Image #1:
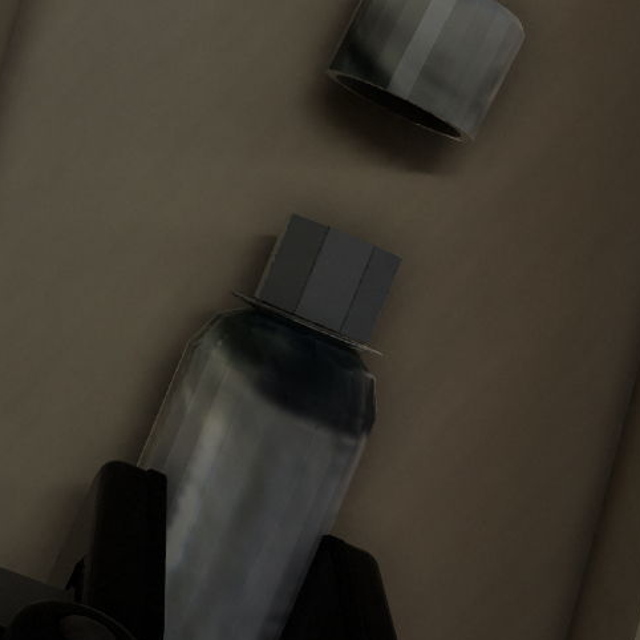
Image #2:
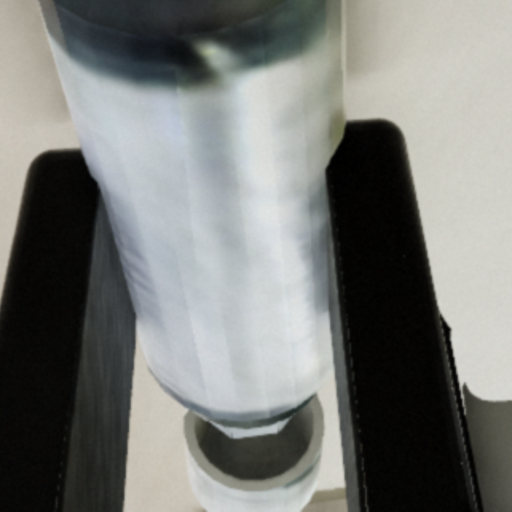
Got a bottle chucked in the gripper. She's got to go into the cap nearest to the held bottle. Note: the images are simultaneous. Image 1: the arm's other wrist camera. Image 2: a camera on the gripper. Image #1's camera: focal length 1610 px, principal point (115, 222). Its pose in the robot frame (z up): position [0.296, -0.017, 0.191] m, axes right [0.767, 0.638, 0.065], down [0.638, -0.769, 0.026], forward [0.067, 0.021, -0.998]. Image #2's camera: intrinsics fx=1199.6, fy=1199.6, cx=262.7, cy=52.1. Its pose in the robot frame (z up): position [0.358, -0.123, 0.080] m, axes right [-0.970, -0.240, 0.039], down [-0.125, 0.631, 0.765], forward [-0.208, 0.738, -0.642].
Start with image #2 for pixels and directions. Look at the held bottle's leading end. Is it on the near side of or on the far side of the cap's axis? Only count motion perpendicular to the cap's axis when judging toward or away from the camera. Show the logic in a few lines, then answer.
Image #2: leading end at (249, 382), cap at (253, 422)
Image #1: leading end at (344, 235), cap at (398, 106)
Let g be the gap along the axis, d the offset away from image #2's camera, and s the offset to the right in image #2
s ≈ -0.5 mm
In image #2 it looks 4.3 mm out along the axis: 0.42 g + 0.91 d = 4.3
In image #1 it looks 14.8 mm out along the axis: 0.99 g + 0.11 d - 0.03 s = 14.8
Solving: g = 15.2 mm, d = -2.3 mm
So: near side

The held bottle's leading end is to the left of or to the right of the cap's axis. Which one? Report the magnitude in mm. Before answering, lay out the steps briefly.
Leading end at (249, 382), cap at (253, 422)
Gap along the axis ≈ 15.2 mm
Pushed straight in, it lands at (249, 439)
Its miss has a component of 4.4 px left
Scale that way ≈ 8.08 px/mm
Offset = 4.4 / 8.08 = 0.5 mm
So: 0.5 mm left

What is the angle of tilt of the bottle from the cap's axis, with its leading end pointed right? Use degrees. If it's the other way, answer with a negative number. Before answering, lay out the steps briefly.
Leading end at (249, 382)
50 mm back along its center line: (206, 116)
If it were straight, that would be at (249, 104)
The difference has a component of 42.7 px left
At about 12.16 px/mm, that's 42.7 / 12.16 = 3.5 mm
Its rear end leans asin(3.5 / 50) = 4° that way, so its leading end points right
So: 4

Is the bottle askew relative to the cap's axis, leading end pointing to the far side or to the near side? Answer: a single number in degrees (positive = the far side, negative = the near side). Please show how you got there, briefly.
If it were straight, the bottle would be seen about 26° from end-on
It's seen about 25° from end-on
Its rear end leans 26 - 25 = 1° to the near side, so its leading end points to the far side
So: 1

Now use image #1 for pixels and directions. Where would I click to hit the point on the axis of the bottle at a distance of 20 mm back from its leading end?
(273, 408)

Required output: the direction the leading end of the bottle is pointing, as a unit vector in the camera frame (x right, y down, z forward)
[0.38, -0.92, -0.01]

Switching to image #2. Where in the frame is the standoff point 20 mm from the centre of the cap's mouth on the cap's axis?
(254, 344)

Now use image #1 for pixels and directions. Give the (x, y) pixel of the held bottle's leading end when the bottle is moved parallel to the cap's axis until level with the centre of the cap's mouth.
(408, 108)
